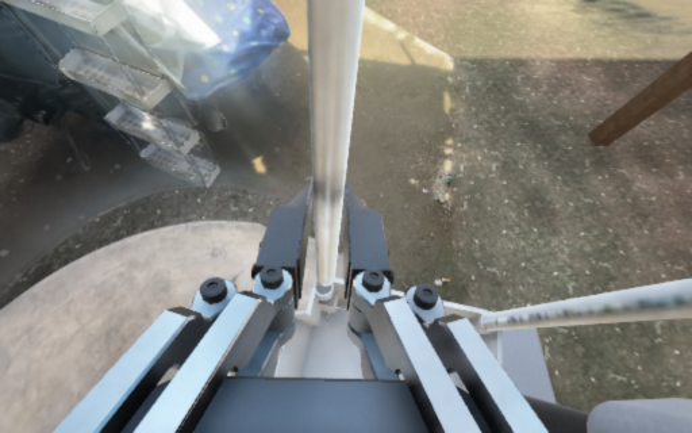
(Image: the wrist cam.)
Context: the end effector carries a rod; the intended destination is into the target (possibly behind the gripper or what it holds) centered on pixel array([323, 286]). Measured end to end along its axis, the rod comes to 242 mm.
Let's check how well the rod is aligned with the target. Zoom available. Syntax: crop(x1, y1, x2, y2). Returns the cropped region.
crop(250, 190, 390, 330)
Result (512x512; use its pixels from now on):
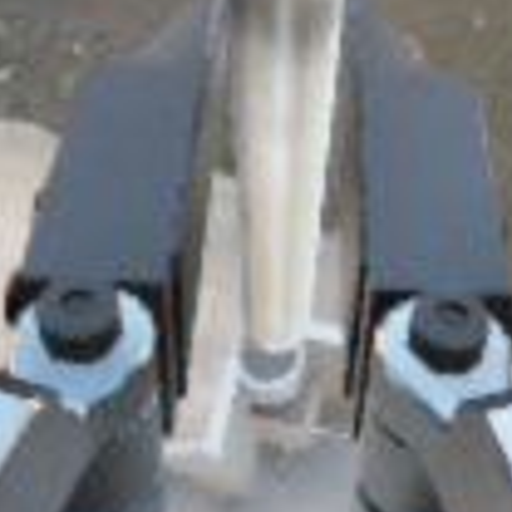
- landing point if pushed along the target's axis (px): (277, 351)
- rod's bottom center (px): (274, 322)
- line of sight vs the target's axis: 10°
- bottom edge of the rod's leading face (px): (274, 354)
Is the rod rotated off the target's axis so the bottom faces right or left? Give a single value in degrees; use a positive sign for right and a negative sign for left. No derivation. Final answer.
-1
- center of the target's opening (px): (267, 352)
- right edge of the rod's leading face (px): (307, 322)
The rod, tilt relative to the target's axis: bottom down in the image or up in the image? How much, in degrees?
down, 9°
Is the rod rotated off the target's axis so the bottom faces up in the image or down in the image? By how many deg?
down, 9°
